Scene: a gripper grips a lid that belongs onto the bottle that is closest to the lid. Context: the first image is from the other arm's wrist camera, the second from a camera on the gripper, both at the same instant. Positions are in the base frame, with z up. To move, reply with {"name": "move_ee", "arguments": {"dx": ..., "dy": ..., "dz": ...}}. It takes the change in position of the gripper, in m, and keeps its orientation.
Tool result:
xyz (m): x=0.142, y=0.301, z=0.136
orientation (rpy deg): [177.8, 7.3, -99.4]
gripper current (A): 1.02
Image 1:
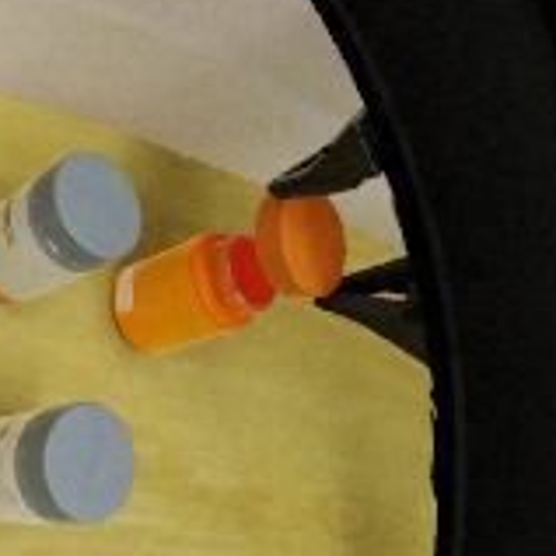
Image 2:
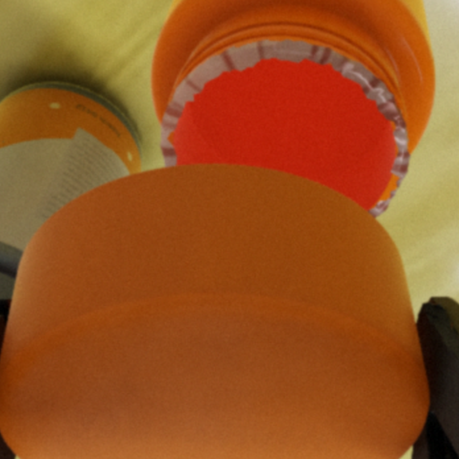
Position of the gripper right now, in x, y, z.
x=0.142, y=0.301, z=0.136

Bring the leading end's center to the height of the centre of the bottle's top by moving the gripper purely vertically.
{"name": "move_ee", "arguments": {"dx": 0.000, "dy": 0.000, "dz": -0.032}}

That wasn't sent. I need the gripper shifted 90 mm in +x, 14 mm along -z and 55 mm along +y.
{"name": "move_ee", "arguments": {"dx": 0.090, "dy": 0.055, "dz": -0.014}}
